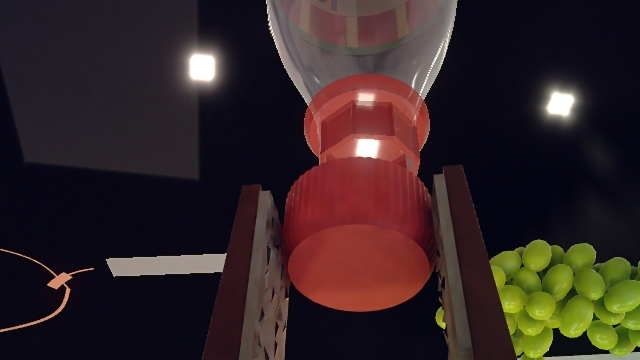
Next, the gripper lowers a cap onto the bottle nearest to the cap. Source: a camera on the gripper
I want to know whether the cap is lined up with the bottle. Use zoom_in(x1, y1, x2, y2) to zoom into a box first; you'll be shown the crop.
zoom_in(210, 10, 500, 300)
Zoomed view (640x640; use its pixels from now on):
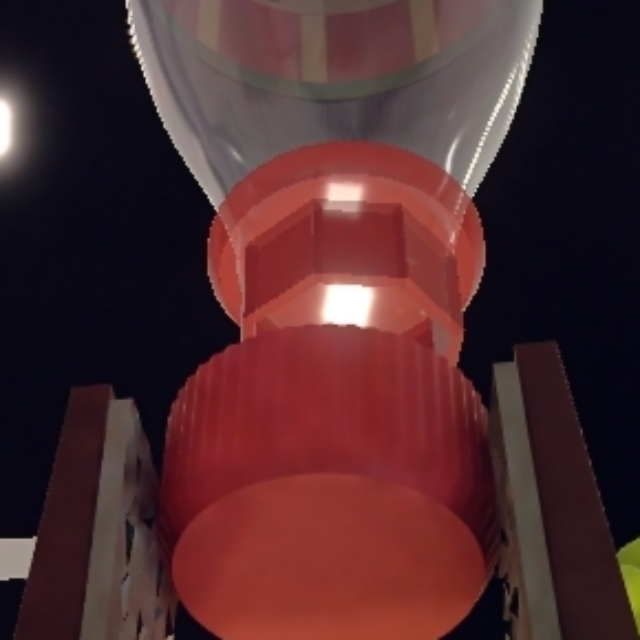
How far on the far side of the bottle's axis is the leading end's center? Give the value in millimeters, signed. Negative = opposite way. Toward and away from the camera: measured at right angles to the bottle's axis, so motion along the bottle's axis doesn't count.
-8
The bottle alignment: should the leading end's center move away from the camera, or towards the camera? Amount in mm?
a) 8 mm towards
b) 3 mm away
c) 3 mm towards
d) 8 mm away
d
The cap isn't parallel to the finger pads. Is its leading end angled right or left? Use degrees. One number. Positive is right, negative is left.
1
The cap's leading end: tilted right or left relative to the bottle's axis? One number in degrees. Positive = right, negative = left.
1
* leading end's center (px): (327, 440)
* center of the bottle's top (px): (349, 357)
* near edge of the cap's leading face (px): (322, 322)
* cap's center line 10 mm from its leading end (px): (327, 522)
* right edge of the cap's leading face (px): (490, 438)
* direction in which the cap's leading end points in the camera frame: [0.04, -0.70, 0.71]
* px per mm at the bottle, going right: 9.3
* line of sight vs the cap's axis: 47°
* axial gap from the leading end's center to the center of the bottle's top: 19 mm
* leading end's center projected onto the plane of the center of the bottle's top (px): (324, 304)
